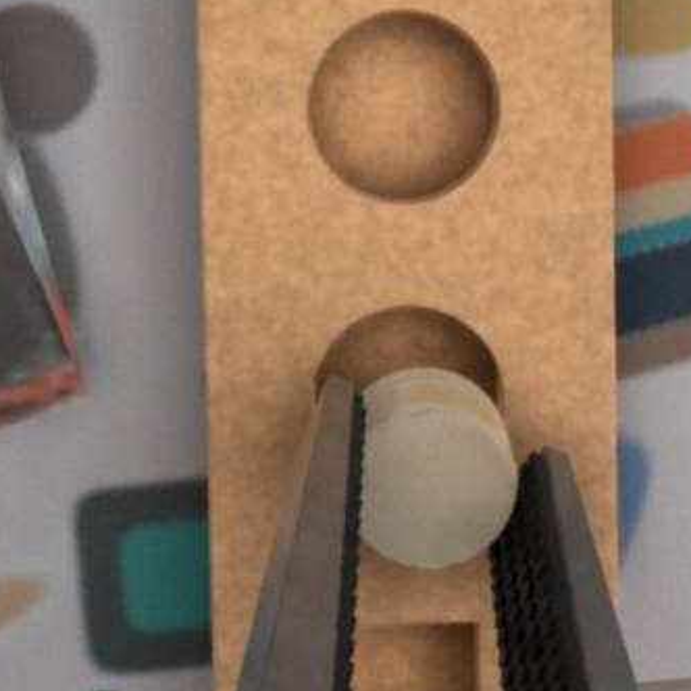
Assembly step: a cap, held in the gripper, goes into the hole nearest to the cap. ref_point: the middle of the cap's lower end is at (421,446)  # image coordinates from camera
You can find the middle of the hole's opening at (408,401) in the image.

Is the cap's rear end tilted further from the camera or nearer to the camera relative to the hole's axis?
further

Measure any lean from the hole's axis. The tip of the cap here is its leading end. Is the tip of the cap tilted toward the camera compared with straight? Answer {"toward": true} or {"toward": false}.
{"toward": true}

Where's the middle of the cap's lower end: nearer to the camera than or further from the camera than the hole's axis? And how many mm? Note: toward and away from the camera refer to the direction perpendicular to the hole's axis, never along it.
7.5 mm further

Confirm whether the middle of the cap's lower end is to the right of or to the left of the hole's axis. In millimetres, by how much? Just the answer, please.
1.1 mm right

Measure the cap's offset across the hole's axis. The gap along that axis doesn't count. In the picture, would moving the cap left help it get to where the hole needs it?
Yes

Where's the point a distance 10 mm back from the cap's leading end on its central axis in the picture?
(427,471)

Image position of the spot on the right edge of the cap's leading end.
(505,432)

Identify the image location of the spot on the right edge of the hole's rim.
(503,385)

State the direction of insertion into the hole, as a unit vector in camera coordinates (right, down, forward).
[0.01, -0.04, 1.00]

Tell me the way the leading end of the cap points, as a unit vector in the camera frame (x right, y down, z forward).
[-0.03, -0.17, 0.99]

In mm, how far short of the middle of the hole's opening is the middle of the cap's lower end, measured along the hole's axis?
Hard to tell when looking along the axis: about 0 to 15 mm. A side view would settle it.

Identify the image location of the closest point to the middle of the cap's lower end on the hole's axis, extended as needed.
(409,406)

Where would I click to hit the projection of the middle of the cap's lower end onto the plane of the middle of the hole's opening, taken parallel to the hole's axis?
(420,440)

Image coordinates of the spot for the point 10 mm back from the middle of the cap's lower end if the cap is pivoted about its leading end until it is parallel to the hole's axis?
(424,464)
